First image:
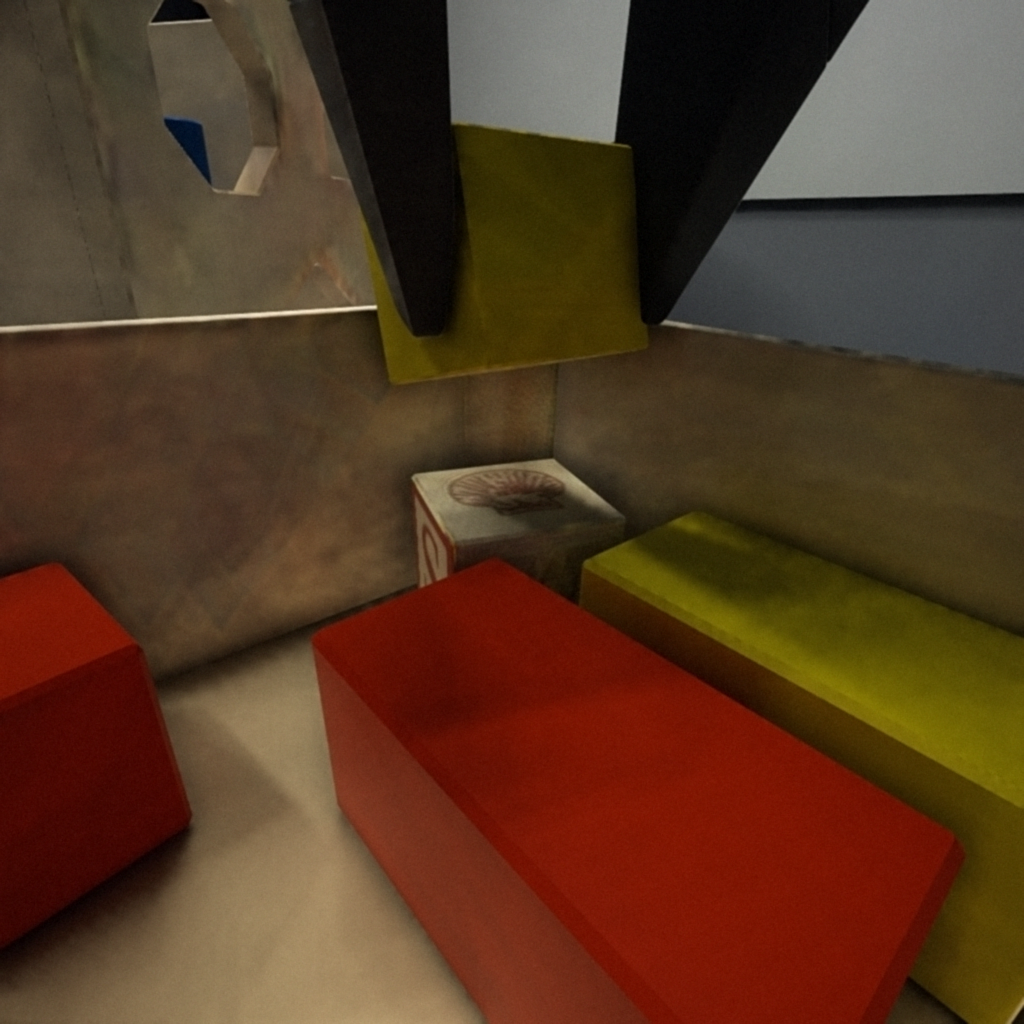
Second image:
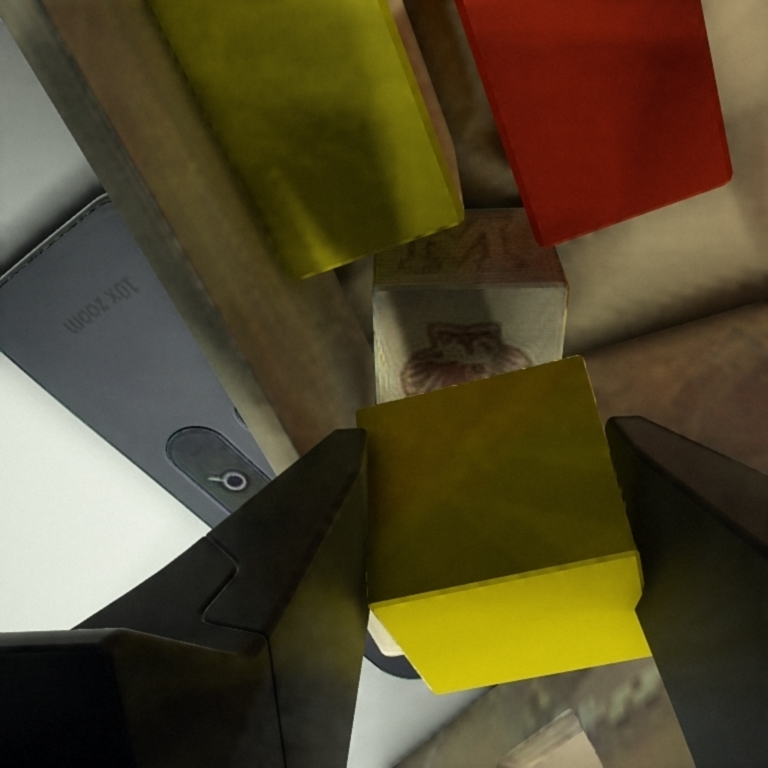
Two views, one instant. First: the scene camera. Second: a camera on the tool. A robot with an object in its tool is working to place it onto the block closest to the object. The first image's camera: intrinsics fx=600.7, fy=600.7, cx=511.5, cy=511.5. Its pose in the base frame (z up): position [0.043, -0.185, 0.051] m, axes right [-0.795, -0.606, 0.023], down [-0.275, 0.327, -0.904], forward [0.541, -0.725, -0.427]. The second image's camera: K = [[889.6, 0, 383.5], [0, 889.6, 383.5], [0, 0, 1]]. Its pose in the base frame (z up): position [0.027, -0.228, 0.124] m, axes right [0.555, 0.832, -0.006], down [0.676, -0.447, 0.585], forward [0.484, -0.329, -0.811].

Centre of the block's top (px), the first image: (511, 493)
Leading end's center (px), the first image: (514, 367)
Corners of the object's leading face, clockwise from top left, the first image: (388, 385), (487, 368), (650, 348), (531, 366)
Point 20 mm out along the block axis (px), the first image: (514, 378)
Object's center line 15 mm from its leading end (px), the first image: (500, 264)
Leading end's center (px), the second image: (488, 443)
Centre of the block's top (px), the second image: (468, 366)
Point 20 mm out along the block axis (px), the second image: (478, 448)
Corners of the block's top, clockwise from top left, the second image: (370, 287), (571, 282), (555, 436), (377, 440)
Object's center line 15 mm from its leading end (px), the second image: (506, 541)
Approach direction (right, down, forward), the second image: [0.01, -0.59, 0.81]
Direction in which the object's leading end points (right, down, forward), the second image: [-0.07, -0.77, 0.63]
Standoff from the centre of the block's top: 22.3 mm
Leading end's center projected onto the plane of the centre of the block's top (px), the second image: (475, 352)
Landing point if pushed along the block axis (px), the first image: (511, 500)
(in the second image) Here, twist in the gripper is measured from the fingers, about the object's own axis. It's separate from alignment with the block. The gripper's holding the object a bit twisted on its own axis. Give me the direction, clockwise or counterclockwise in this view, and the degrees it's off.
Counterclockwise, 13.7°
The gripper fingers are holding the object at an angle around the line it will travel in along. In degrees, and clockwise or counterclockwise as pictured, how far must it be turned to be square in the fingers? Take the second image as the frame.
13.7 degrees, clockwise
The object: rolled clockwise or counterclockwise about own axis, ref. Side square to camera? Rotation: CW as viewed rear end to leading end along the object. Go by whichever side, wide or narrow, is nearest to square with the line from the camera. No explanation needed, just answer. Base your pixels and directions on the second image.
Counterclockwise
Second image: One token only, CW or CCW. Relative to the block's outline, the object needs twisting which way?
CW
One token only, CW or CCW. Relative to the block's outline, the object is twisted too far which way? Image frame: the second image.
CCW
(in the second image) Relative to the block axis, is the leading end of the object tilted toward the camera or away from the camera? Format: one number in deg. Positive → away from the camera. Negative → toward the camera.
-15.3
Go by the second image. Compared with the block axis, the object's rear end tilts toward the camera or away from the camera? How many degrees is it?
15.3° away
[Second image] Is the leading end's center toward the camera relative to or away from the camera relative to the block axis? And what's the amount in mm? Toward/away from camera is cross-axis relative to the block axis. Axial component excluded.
2.5 mm toward
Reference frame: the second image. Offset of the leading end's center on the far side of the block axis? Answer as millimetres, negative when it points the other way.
-2.5
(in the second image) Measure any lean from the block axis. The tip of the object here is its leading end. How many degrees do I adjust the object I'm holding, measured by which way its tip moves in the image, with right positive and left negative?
2.0°
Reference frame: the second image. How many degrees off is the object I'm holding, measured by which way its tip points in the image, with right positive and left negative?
-2.0°
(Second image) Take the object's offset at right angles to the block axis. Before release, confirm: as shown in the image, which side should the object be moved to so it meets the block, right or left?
Left
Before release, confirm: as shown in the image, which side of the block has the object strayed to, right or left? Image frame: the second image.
Right
